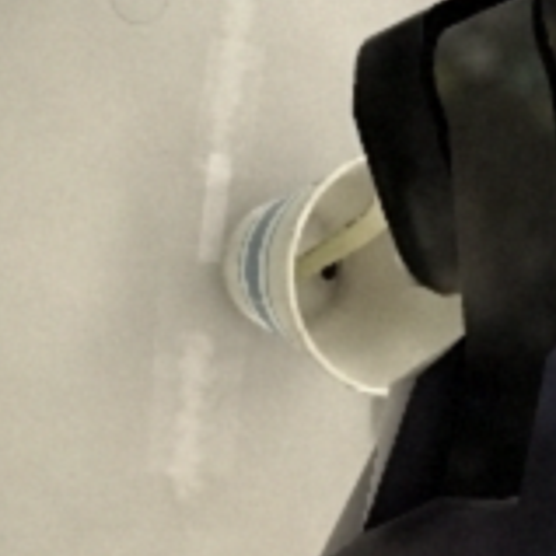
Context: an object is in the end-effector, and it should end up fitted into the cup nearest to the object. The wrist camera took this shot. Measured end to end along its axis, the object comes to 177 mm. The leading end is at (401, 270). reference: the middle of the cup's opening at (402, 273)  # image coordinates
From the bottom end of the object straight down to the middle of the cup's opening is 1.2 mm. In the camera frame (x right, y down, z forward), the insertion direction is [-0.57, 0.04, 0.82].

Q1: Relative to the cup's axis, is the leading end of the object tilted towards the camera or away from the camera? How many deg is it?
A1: Hard to tell from this view: probably between 36.0 degrees towards and 7.0 degrees away. A closer look or another angle would help.
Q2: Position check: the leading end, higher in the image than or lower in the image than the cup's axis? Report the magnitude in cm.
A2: 0.09 cm higher
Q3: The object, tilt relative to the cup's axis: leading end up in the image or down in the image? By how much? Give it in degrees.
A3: Can't tell exactly from this view: somewhere between 20.0 degrees up and 23.0 degrees down. A closer look or another angle would help.
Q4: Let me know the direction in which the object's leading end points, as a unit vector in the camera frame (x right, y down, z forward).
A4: [-0.56, 0.10, 0.82]
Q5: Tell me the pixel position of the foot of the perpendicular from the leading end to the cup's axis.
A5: (404, 273)
